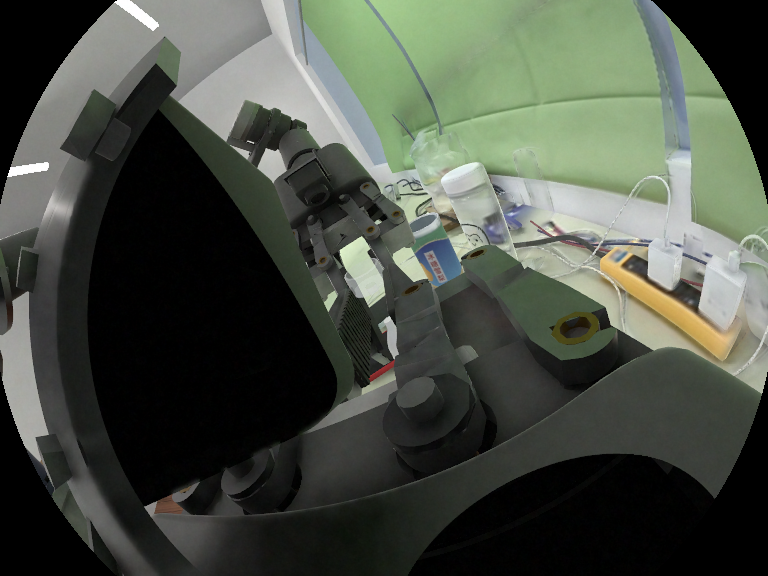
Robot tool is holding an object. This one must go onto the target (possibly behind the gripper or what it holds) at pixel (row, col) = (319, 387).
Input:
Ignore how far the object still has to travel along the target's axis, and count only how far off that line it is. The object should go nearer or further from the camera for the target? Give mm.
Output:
Nearer, 6 mm.
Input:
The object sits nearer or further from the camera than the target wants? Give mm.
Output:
Further, 6 mm.
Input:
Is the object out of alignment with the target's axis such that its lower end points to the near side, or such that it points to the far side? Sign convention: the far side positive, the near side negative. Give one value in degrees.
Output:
1
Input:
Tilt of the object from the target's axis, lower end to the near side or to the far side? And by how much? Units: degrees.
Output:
1° to the far side
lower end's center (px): (375, 294)
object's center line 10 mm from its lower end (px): (366, 279)
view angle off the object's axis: 63°
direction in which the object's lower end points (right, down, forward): [0.43, 0.78, 0.46]
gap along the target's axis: 13 mm
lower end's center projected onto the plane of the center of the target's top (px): (387, 312)
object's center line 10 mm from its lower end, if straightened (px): (365, 279)
